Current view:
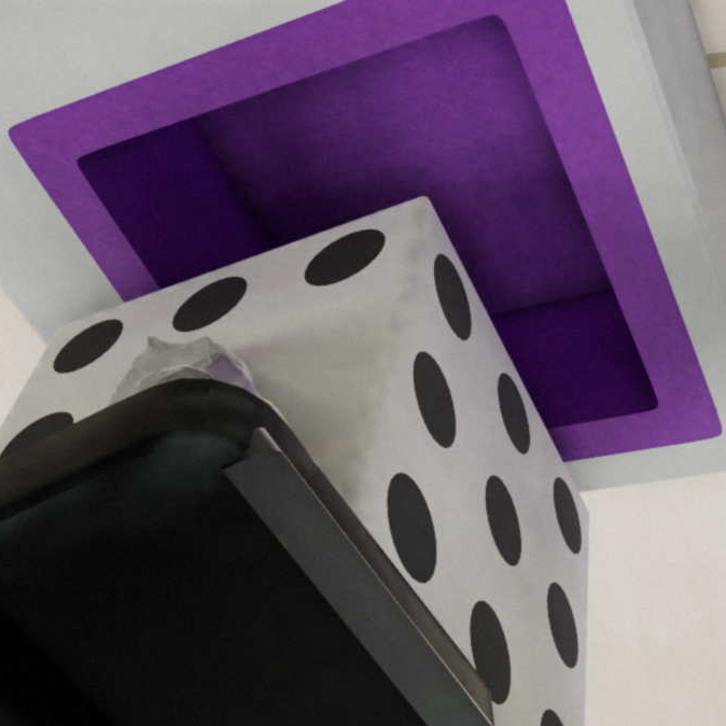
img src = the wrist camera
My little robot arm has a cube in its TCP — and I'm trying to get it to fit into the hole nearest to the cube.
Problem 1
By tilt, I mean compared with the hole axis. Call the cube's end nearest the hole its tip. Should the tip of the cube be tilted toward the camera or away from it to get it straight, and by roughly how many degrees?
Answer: Toward the camera, 5°
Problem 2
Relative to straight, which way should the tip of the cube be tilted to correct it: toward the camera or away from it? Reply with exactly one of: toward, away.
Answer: toward
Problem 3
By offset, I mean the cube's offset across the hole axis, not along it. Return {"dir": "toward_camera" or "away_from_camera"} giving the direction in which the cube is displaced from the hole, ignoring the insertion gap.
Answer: {"dir": "away_from_camera"}
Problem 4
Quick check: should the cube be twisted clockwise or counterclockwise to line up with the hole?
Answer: clockwise
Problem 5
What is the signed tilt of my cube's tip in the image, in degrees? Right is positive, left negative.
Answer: -3°
